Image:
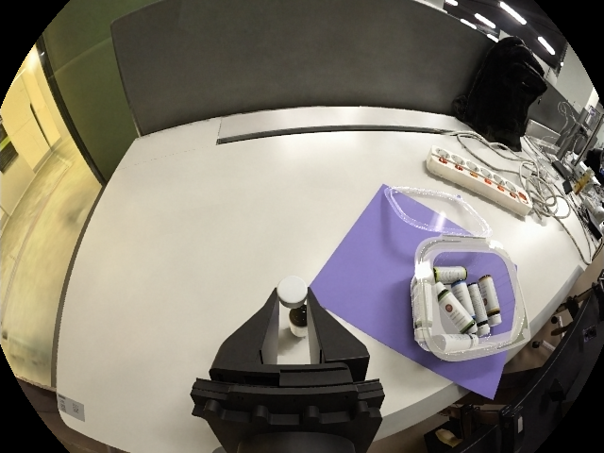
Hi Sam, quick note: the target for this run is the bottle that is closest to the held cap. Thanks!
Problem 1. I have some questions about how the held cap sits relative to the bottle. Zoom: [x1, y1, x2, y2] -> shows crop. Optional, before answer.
[230, 250, 330, 350]
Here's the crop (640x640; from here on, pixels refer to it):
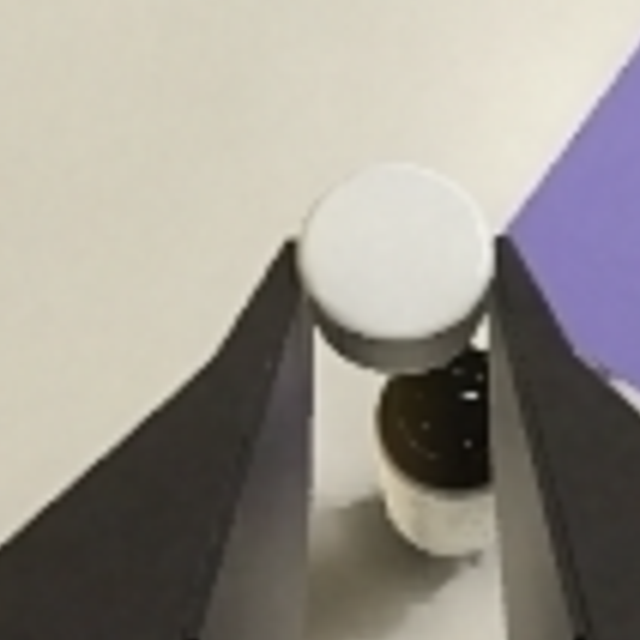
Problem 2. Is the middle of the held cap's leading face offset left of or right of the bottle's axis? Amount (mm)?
7.1 mm left
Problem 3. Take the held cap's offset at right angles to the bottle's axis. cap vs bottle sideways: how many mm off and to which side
7.1 mm, left
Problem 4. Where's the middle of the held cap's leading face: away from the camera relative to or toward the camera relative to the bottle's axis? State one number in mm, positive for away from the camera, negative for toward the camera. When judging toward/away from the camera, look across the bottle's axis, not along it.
2.3
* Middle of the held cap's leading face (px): (398, 290)
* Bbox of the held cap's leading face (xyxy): [307, 207, 489, 376]
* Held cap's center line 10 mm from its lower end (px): (396, 260)
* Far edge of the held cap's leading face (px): (398, 206)
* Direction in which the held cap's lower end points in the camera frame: [-0.01, 0.60, 0.80]
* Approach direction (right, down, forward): [-0.01, 0.61, 0.79]
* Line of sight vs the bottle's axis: 15°
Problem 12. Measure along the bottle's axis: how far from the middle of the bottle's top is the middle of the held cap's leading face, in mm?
Hard to tell from this far: about 22 to 44 mm. A closer look would help.
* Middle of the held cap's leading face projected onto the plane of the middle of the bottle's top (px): (404, 385)
